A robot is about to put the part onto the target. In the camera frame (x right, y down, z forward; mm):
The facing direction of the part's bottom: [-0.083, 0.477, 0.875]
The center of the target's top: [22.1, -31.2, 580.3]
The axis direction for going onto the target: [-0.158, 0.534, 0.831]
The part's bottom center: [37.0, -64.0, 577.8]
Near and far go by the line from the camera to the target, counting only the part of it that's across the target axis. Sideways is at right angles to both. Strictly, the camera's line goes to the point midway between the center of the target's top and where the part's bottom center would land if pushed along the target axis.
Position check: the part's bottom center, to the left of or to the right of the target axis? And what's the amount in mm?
Right, 4 mm

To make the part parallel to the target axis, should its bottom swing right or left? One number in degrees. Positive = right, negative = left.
-3.0

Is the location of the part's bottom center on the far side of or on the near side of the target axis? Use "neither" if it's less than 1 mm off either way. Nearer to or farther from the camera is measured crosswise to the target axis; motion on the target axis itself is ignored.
Far side

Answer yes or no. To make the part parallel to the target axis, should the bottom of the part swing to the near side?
Yes
